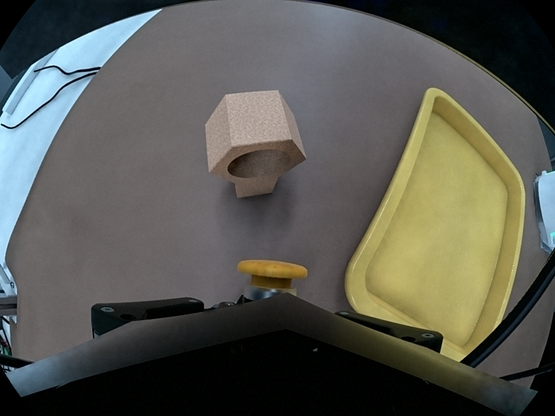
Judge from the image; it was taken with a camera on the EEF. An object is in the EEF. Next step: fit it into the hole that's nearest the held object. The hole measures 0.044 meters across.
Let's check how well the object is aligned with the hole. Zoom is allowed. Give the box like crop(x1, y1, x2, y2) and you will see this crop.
crop(120, 90, 390, 360)
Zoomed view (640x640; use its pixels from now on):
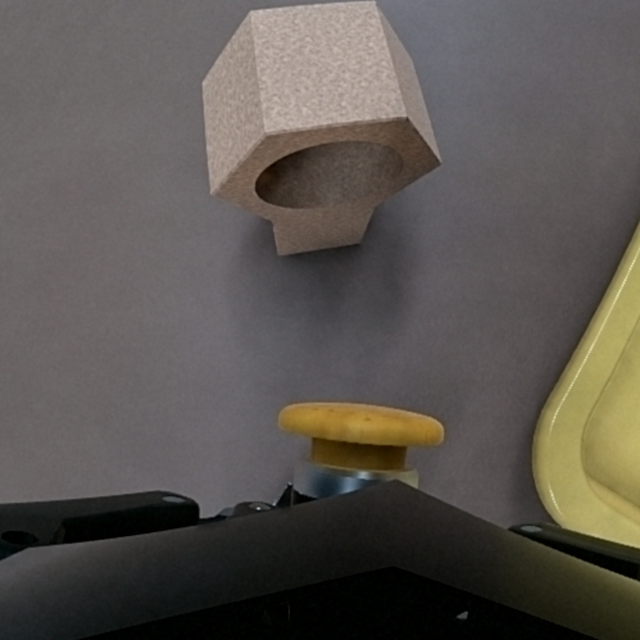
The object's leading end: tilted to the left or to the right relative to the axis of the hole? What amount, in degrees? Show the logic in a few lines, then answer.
Leading end at (363, 404)
10 mm back along its center line: (359, 445)
If it were straight, that would be at (371, 445)
The difference has a component of 12.2 px to the left
At about 4.2 px/mm, that's 12.2 / 4.2 = 2.9 mm
Its rear end leans asin(2.9 / 10) = 17° that way, so its leading end points to the right
Answer: right, 17°
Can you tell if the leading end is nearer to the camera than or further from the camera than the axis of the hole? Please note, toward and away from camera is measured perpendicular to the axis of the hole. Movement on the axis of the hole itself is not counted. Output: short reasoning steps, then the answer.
Leading end at (363, 404), hole at (329, 178)
Gap along the axis ≈ 64.6 mm
Pushed straight in, it lands at (316, 159)
Its miss has a component of 20.9 px nearer to the camera
Scale that way ≈ 1.53 px/mm
Offset = 20.9 / 1.53 = 13.7 mm
Answer: nearer
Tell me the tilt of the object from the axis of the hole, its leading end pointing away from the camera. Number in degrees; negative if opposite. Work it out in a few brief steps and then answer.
If it were straight, the object would be seen about 91° from end-on
It's seen about 91° from end-on
Its rear end leans 91 - 91 = 0°
Answer: 0
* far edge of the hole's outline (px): (334, 205)
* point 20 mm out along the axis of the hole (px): (342, 242)
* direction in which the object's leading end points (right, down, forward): [0.09, -0.97, 0.22]
